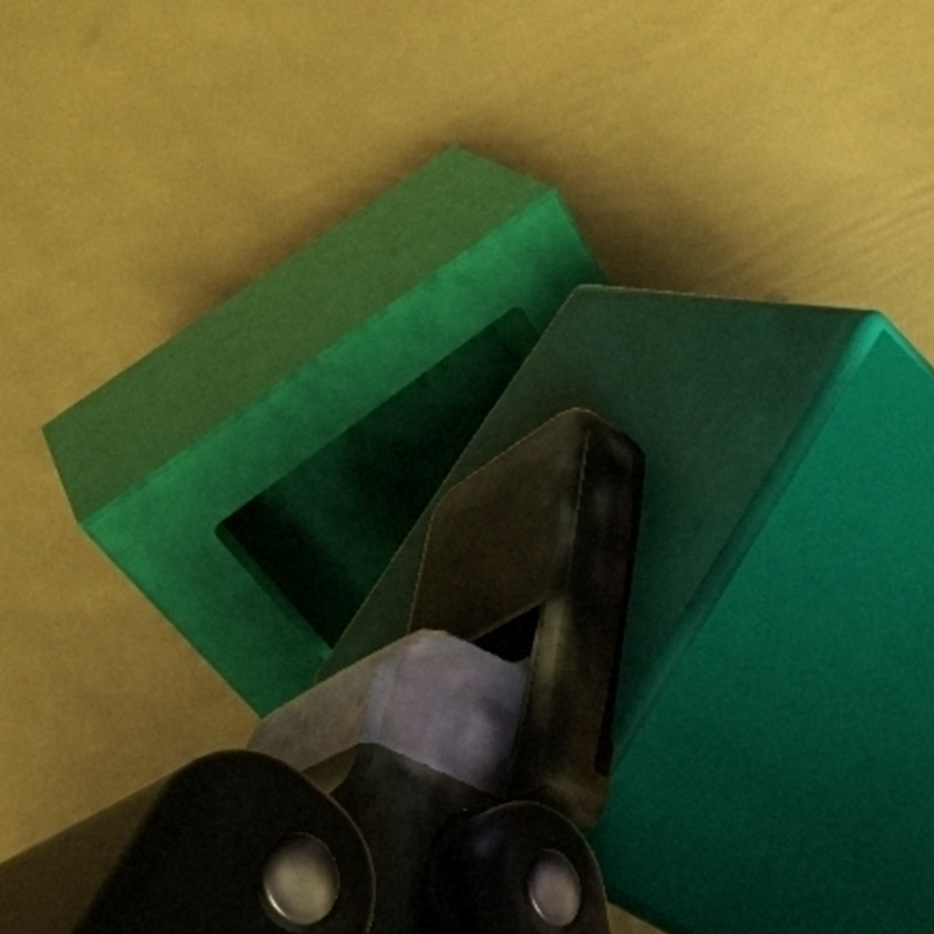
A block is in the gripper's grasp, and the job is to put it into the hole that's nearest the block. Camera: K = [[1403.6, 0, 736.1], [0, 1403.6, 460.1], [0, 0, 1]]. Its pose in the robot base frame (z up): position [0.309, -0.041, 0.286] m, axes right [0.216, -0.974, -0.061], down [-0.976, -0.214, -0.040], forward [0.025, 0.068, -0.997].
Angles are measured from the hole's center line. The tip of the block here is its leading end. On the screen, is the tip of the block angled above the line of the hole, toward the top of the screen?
No
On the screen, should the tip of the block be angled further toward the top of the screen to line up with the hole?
Yes
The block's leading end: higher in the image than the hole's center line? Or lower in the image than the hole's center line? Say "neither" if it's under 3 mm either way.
higher
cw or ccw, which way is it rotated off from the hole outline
ccw
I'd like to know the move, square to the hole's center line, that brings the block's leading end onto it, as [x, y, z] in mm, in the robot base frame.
[-13.5, -3.6, -7.0]
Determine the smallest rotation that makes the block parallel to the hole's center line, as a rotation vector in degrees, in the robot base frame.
[-2, -8, -7]
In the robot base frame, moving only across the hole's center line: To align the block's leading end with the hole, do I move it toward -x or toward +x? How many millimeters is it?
-x, 13.5 mm
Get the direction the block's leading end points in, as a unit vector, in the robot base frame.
[0.04, 0.66, -0.75]
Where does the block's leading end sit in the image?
(610, 592)
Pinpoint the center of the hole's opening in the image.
(467, 545)
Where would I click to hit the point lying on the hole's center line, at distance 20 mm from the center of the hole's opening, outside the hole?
(519, 599)
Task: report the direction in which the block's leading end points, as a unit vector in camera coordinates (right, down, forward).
[-0.59, -0.15, 0.79]
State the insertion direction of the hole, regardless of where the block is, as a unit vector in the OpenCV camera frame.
[-0.51, -0.32, 0.80]
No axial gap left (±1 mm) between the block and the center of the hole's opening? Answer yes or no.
no
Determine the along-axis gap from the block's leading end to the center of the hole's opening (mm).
51.9 mm
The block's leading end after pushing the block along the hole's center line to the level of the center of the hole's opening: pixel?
(451, 448)
